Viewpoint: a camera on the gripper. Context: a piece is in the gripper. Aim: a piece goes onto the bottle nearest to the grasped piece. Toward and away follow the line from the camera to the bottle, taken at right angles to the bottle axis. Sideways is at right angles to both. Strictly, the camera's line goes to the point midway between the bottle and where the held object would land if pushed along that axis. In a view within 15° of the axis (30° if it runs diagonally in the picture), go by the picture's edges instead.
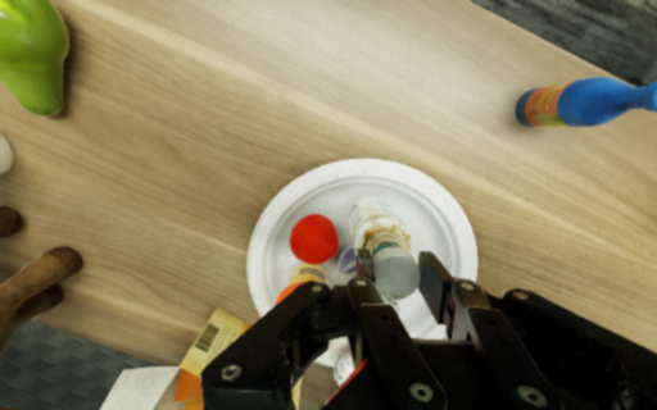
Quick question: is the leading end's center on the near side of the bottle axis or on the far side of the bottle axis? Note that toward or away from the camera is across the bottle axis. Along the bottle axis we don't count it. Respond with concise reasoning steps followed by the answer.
Leading end at [392, 268], bottle at [387, 255]
Gap along the axis ≈ 24.6 mm
Pushed straight on, it lands at [384, 251]
Its miss has a component of 5.3 px to the near side
Scale that way ≈ 1.41 px/mm
Offset = 5.3 / 1.41 = 3.8 mm
Answer: near side
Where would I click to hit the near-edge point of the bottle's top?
[381, 241]
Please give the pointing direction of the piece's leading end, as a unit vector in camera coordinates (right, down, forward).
[0.02, -0.24, 0.97]
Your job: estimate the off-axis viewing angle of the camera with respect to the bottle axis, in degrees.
26°
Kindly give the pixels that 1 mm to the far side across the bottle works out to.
1.4
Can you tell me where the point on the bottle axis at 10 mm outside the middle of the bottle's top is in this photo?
[390, 262]
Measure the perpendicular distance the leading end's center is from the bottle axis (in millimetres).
3.8 mm
